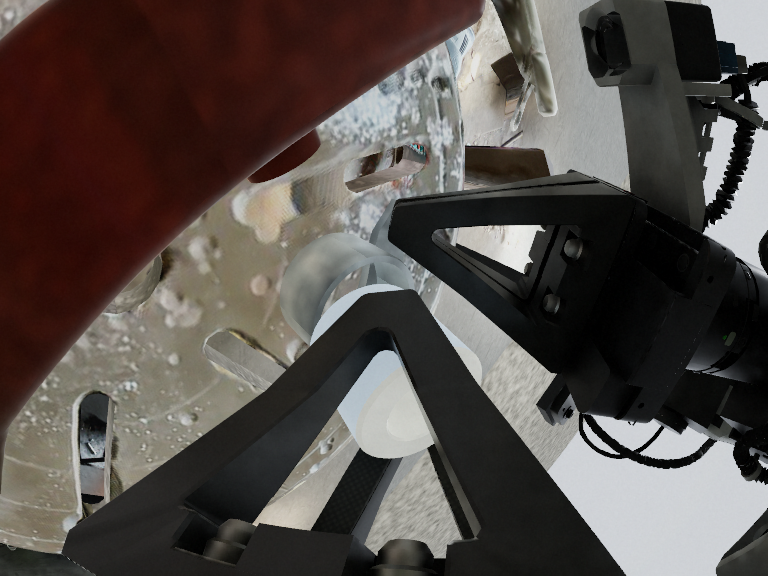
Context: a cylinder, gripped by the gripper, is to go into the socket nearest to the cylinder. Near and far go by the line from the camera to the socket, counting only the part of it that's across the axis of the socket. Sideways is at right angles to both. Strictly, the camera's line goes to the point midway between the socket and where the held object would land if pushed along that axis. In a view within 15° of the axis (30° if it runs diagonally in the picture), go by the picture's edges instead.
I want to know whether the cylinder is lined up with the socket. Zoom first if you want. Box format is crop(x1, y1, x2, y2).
crop(180, 200, 460, 480)
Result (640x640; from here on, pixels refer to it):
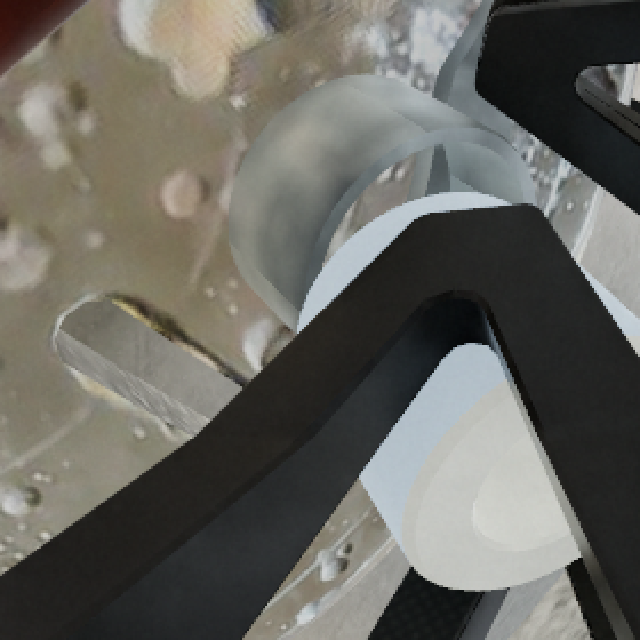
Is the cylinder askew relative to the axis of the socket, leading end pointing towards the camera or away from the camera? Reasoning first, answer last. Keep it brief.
If it were straight, the cylinder would be seen about 49° from end-on
It's seen about 44° from end-on
Its rear end leans 49 - 44 = 5° towards the camera, so its leading end points away from the camera
Answer: away
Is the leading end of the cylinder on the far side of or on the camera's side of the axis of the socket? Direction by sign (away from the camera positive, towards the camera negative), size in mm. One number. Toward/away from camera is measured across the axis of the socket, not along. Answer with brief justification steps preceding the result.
Leading end at [423, 309], socket at [429, 262]
Gap along the axis ≈ 9.6 mm
Pushed straight in, it lands at [381, 275]
Its miss has a component of 30.0 px towards the camera
Scale that way ≈ 5.13 px/mm
Offset = 30.0 / 5.13 = 5.8 mm
Answer: -5.8
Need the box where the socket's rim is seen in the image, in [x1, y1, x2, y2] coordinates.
[318, 143, 525, 371]
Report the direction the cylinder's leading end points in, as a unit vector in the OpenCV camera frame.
[-0.47, -0.46, 0.76]
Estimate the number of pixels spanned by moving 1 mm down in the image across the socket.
7.3
